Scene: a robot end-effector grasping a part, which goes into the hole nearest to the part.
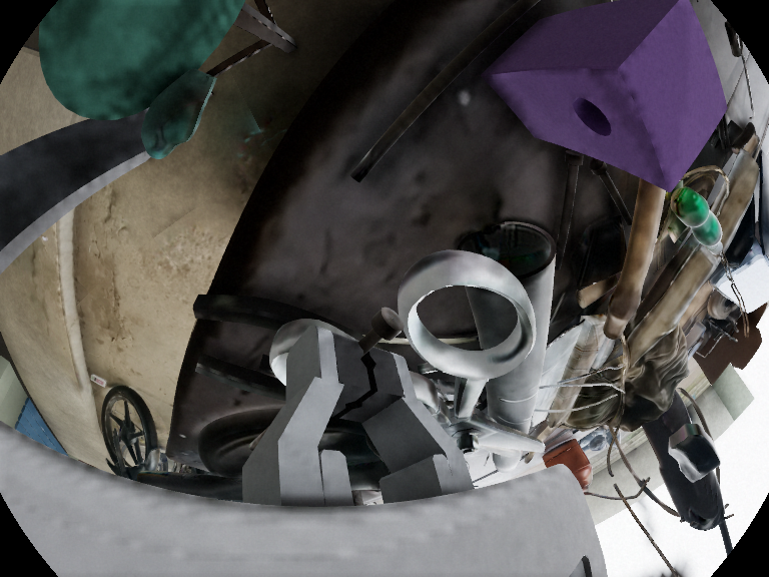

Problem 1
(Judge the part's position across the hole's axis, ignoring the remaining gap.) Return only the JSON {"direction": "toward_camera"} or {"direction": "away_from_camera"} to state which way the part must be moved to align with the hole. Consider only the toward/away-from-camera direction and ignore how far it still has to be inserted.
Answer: {"direction": "away_from_camera"}
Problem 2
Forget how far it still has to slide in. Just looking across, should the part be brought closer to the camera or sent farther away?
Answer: farther away
